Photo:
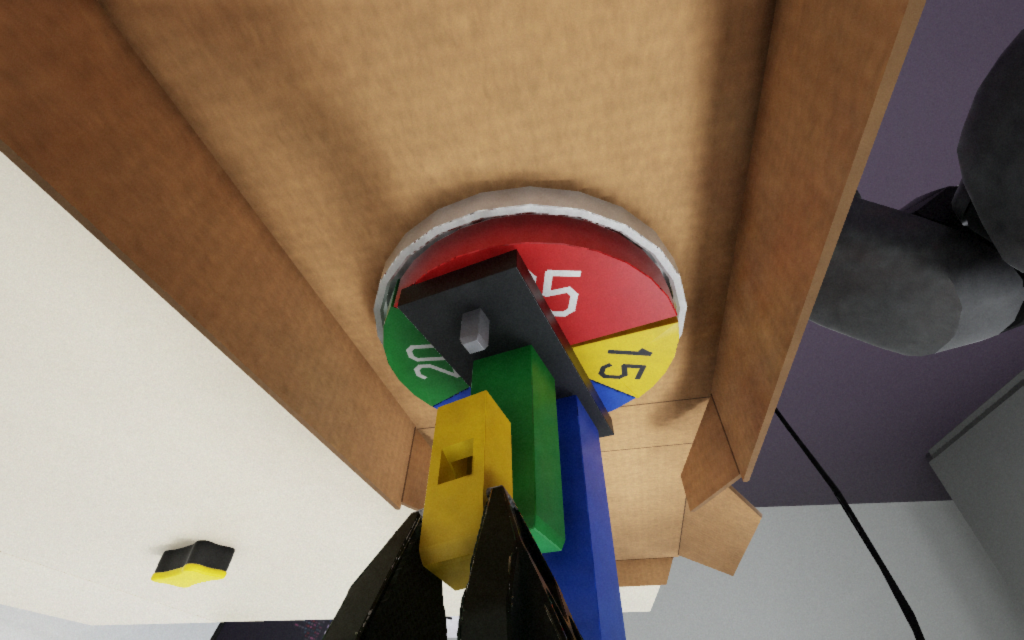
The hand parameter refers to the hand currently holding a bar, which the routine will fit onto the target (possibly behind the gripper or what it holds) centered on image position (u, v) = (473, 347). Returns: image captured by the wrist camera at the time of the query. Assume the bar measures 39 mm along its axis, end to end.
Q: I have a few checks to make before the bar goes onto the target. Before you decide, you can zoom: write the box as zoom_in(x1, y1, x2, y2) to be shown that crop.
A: zoom_in(300, 230, 600, 530)
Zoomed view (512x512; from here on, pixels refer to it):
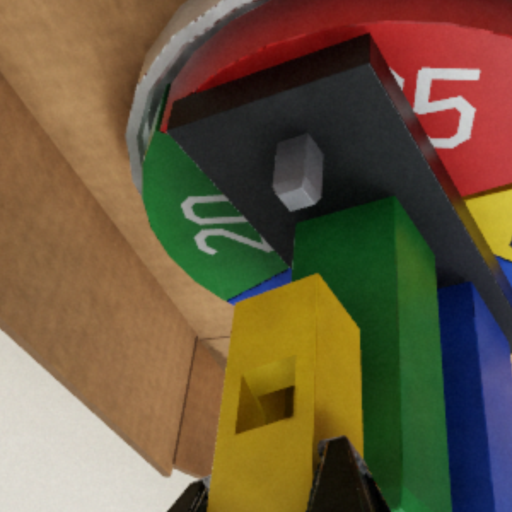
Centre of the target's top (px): [296, 200]
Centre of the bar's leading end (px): [298, 315]
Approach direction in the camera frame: [0.01, -0.74, 0.68]
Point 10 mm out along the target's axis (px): [292, 248]
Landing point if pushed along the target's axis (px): [306, 194]
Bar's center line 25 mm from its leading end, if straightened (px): [286, 485]
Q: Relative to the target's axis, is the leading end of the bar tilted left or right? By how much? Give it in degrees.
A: Left, 1°
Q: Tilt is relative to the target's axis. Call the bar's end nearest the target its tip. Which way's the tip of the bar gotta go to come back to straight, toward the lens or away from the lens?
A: Toward
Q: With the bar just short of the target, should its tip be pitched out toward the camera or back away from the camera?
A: Out toward the camera
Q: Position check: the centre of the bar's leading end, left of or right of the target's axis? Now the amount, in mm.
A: Right, 1.7 mm
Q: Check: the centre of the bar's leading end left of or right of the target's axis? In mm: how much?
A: Right, 1.7 mm
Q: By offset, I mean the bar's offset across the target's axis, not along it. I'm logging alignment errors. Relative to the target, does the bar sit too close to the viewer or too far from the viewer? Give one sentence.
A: It sits too close to the viewer.
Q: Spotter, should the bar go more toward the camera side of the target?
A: No
